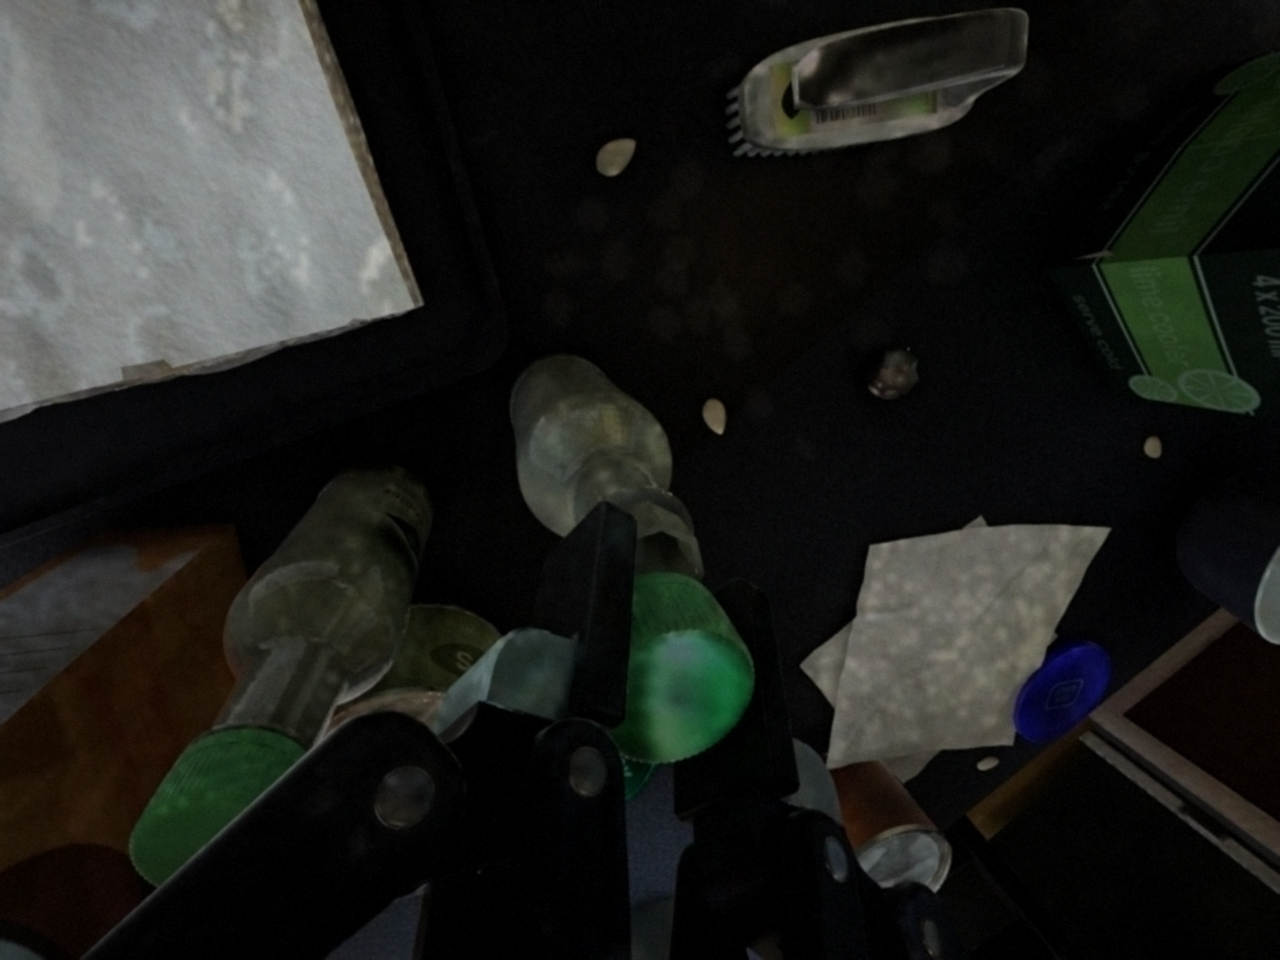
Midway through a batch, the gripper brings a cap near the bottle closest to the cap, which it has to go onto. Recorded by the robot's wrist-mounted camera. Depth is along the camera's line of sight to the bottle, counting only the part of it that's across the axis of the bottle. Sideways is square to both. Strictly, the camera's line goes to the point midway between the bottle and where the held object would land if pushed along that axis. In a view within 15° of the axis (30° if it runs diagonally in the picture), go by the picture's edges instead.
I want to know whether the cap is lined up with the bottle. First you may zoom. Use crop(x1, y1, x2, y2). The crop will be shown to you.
crop(490, 470, 780, 760)
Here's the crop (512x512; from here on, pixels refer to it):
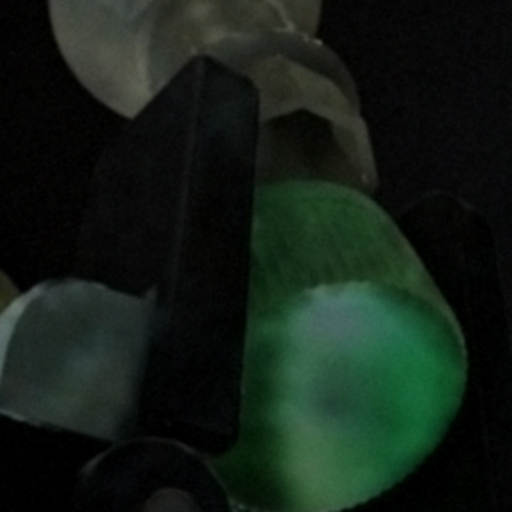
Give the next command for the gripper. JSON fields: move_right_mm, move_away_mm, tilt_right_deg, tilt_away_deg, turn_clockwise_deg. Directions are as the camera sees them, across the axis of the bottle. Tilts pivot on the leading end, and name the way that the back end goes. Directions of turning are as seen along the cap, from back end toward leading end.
{"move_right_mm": 5.7, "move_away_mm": -2.5, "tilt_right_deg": 1, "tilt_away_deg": -1, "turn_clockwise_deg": 0}
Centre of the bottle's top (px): (289, 183)
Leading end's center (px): (283, 295)
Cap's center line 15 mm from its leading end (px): (328, 402)
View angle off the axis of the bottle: 33°
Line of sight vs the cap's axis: 40°
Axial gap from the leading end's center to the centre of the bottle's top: 13.6 mm
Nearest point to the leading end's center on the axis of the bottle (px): (326, 249)
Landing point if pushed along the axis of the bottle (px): (252, 223)
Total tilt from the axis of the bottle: 1°
